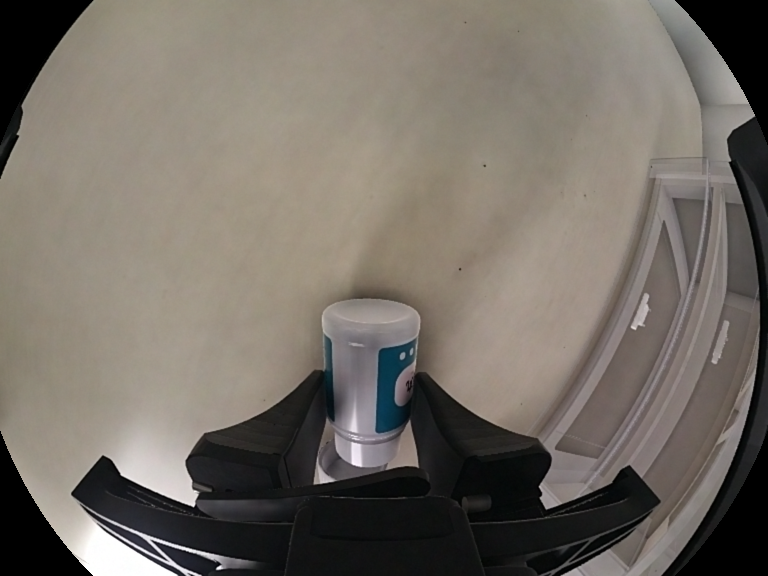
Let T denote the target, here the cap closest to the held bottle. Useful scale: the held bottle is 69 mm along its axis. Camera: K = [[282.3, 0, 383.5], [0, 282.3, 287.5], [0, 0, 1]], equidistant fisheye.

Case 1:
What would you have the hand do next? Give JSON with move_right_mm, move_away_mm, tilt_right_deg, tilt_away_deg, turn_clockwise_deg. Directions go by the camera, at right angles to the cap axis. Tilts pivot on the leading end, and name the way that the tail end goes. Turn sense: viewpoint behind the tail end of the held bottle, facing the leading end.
{"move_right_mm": -7.1, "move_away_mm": 0.0, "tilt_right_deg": 1, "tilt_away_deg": 0, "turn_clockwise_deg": 0}
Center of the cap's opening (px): (353, 457)
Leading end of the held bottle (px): (367, 444)
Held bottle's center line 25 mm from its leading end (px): (368, 404)
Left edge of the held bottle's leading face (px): (335, 443)
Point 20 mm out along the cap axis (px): (352, 428)
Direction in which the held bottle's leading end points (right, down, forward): [-0.04, 0.98, 0.21]
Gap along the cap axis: 9.9 mm
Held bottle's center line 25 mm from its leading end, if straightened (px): (369, 403)
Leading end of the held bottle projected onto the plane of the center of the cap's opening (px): (367, 457)
